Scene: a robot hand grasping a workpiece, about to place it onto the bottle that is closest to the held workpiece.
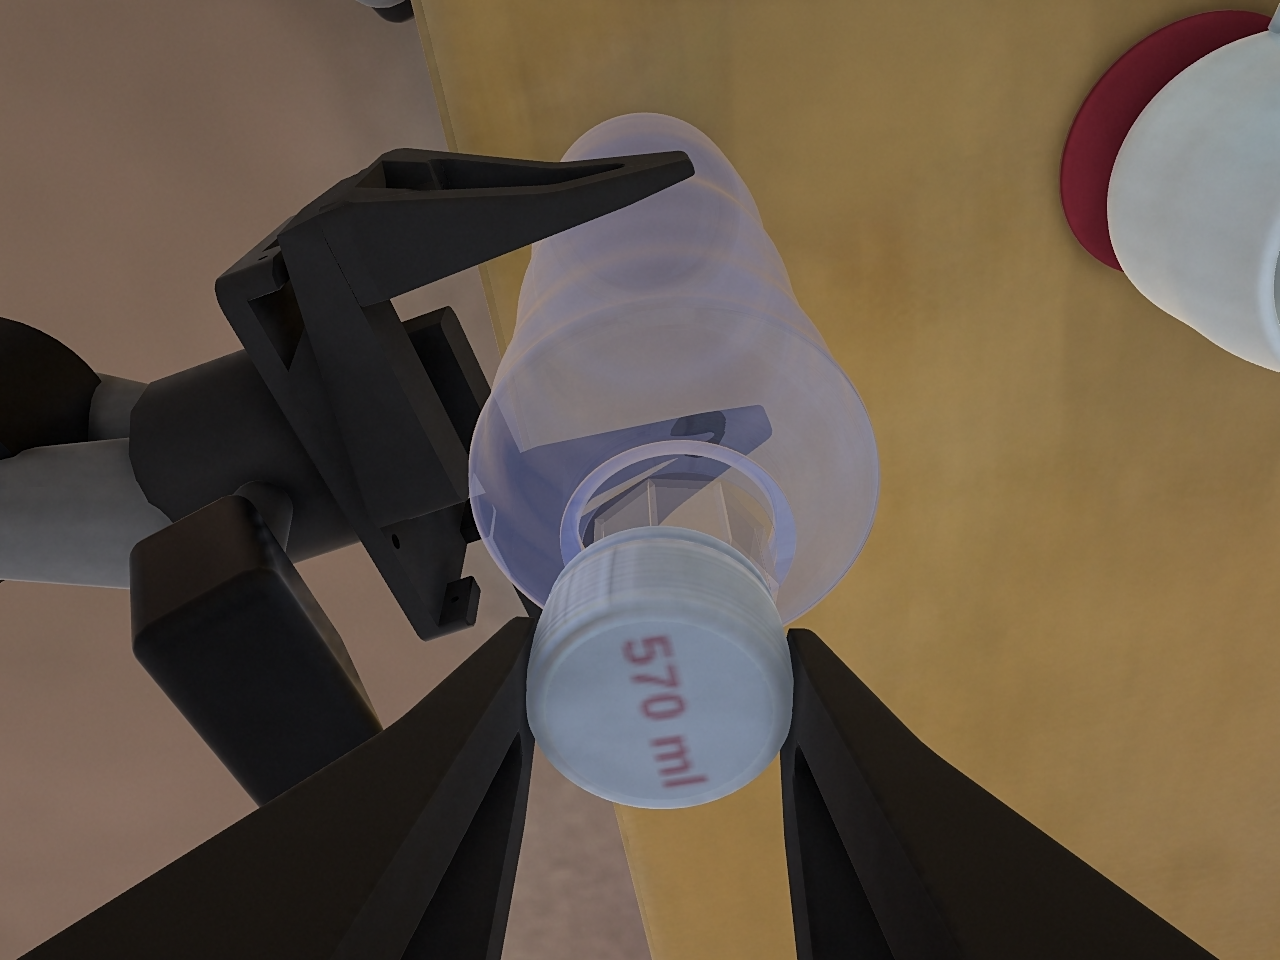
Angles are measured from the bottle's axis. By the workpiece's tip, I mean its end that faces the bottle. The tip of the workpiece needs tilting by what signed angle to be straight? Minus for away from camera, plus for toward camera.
+4°
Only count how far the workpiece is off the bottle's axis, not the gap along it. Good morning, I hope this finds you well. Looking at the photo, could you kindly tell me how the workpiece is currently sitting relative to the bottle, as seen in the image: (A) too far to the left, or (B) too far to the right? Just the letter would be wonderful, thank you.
A
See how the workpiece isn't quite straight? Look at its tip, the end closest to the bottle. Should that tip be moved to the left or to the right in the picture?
Left
